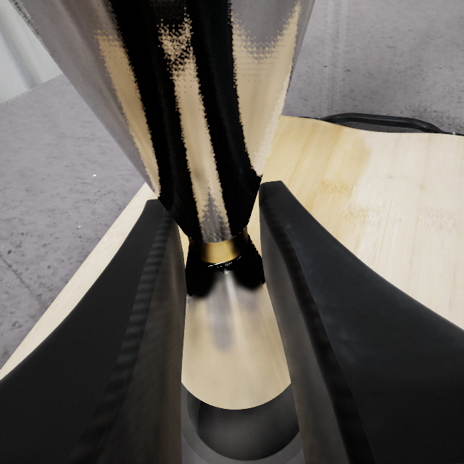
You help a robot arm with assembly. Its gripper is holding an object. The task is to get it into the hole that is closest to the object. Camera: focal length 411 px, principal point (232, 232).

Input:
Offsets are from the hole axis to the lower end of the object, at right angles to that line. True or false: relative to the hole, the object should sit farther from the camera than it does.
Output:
False
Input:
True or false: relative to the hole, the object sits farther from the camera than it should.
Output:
True
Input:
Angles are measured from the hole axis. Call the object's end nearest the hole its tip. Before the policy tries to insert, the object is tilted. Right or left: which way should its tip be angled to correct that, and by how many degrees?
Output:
Right, 2 degrees
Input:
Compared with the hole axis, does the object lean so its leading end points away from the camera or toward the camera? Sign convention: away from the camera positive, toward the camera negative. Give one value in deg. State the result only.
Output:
-1
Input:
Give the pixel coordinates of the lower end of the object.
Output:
(237, 342)
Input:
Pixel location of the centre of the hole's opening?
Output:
(246, 393)
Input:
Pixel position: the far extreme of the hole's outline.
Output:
(233, 339)
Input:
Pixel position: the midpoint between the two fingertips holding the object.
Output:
(217, 217)
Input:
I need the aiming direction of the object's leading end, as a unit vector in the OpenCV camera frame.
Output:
[0.10, 0.69, 0.72]
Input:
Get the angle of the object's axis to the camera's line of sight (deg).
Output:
29 degrees
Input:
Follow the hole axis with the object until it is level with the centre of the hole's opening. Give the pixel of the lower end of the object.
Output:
(245, 376)
